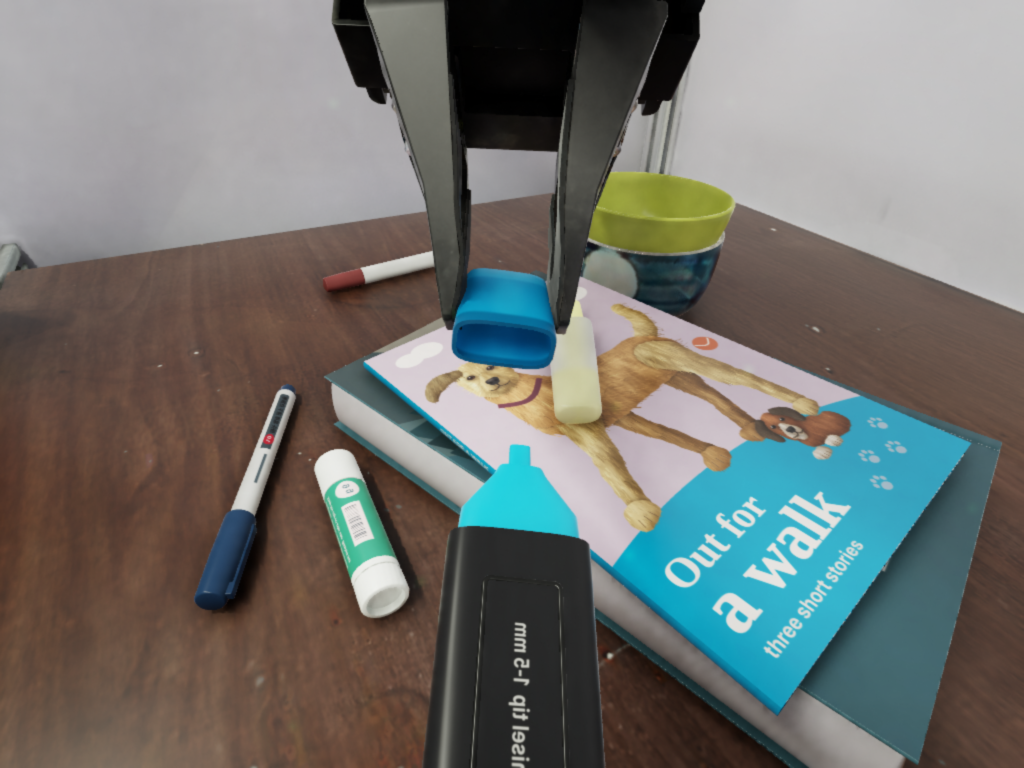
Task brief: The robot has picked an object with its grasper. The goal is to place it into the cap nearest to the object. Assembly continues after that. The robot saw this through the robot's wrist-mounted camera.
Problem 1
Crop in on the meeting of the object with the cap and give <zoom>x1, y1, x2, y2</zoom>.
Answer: <zoom>310, 250, 620, 560</zoom>
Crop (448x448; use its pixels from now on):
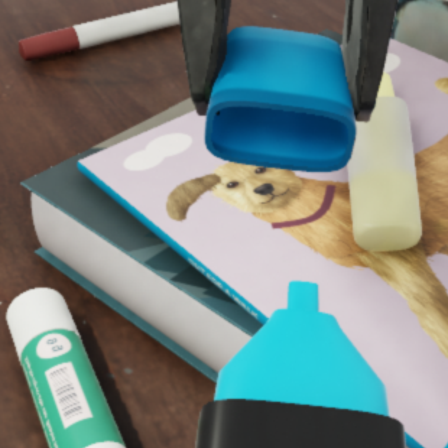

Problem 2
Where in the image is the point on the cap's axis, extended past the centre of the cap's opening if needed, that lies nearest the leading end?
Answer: (276, 243)

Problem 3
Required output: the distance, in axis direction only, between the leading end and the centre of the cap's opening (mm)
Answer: 29.4

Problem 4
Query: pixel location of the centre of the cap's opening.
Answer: (280, 137)

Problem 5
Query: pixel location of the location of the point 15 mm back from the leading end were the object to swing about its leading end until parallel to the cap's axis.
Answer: (303, 355)

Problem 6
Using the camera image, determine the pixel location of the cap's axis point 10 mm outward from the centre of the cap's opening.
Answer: (278, 169)

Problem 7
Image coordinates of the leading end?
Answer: (303, 281)

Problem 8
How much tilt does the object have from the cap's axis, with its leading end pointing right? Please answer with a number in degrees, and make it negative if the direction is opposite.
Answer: 1.1

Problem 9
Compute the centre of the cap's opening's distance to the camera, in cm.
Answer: 14.5 cm

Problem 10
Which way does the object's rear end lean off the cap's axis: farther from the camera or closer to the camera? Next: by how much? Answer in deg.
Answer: 8.1° farther

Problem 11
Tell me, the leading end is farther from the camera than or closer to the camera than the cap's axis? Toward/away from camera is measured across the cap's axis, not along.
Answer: Farther

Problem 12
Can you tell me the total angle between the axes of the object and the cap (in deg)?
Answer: 8.2
